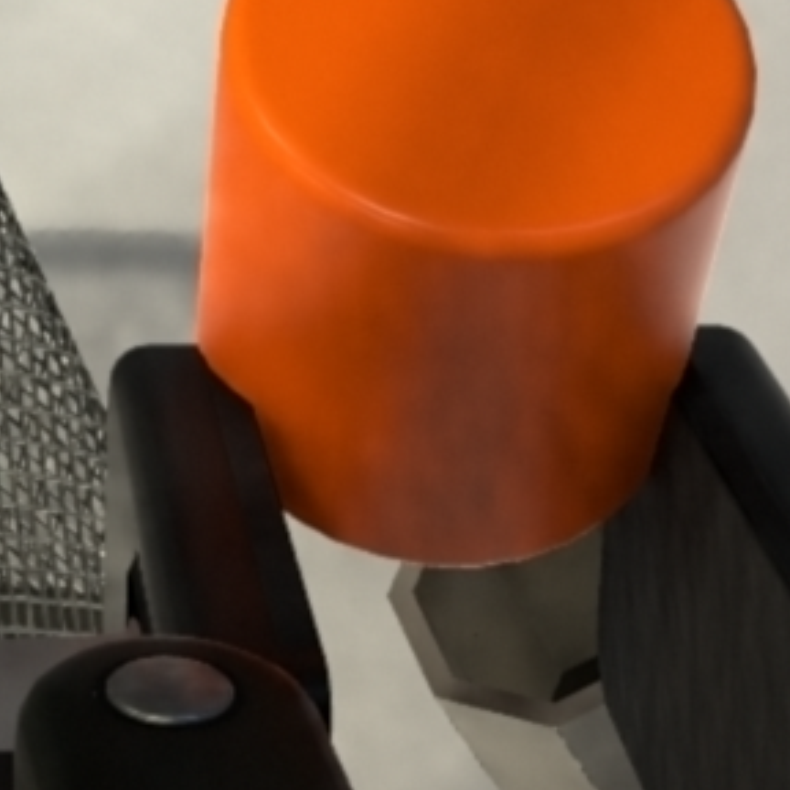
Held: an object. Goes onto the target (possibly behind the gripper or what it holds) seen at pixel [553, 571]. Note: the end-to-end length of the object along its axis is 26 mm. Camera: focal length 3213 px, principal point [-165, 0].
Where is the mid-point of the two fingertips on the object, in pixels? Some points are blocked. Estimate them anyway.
[417, 489]

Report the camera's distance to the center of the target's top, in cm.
18.7 cm

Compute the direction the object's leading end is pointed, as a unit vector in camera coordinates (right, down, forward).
[0.03, 0.67, 0.74]

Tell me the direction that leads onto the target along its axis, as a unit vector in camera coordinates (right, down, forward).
[0.46, 0.62, 0.63]

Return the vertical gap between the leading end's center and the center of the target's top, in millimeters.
20.1

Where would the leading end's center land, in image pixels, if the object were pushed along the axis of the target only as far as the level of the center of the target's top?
[552, 572]

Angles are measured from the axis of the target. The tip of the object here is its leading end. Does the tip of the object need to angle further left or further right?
Further right

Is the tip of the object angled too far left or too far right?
Too far left

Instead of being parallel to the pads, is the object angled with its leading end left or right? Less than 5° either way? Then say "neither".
neither

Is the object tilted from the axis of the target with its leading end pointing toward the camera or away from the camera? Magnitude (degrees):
10° away
